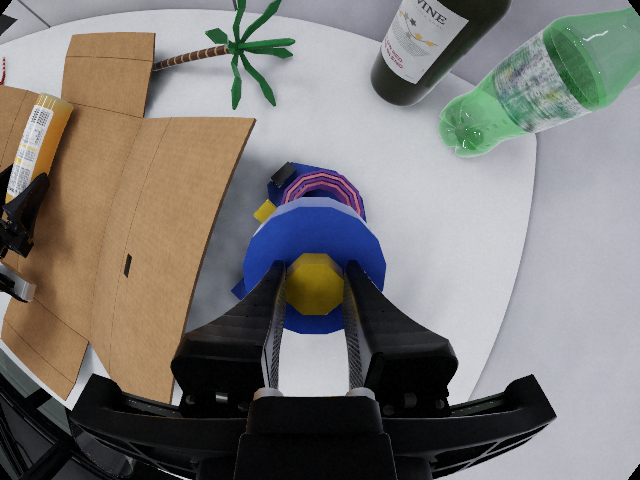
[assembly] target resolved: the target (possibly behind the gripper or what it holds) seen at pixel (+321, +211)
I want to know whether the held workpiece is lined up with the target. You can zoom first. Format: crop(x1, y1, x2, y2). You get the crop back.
crop(130, 140, 420, 430)
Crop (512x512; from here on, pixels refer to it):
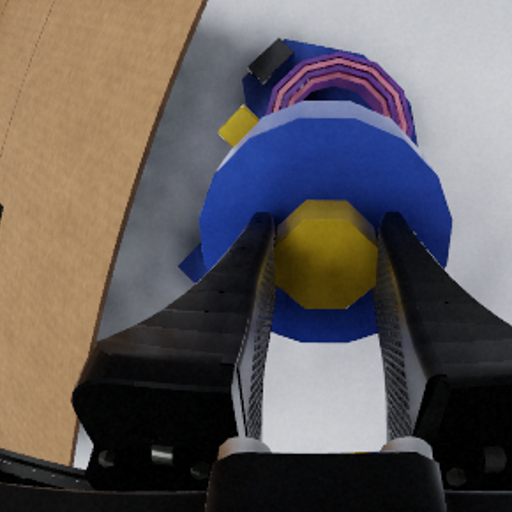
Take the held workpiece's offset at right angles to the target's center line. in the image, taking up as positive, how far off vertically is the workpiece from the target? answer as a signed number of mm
-29.3 mm
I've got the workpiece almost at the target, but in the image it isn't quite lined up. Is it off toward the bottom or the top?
bottom
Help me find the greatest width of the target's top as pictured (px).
151 px
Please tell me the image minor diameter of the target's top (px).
147 px
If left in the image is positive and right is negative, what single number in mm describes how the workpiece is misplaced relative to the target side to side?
+7.8 mm
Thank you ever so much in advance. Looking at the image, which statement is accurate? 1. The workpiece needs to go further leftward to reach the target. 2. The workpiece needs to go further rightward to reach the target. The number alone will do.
2
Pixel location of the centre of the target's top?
(338, 126)
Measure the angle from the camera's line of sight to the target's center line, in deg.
6°
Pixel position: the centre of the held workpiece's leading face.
(325, 207)
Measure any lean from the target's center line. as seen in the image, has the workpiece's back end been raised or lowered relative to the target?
it's been lowered.
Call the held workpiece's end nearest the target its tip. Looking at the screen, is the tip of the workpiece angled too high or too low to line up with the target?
Too high
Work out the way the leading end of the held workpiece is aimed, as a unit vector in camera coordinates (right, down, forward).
[-0.02, -0.32, 0.95]
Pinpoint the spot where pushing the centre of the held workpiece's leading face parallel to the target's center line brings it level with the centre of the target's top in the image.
(320, 197)
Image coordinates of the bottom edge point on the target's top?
(338, 202)
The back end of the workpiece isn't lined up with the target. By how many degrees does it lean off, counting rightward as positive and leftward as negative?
-3°
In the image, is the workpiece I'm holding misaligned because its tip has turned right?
Yes
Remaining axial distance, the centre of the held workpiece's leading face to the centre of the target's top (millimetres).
Can't tell exactly when looking along the axis: about 36 to 56 mm. A look from the side would settle it.
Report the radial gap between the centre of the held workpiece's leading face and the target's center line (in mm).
30.3 mm
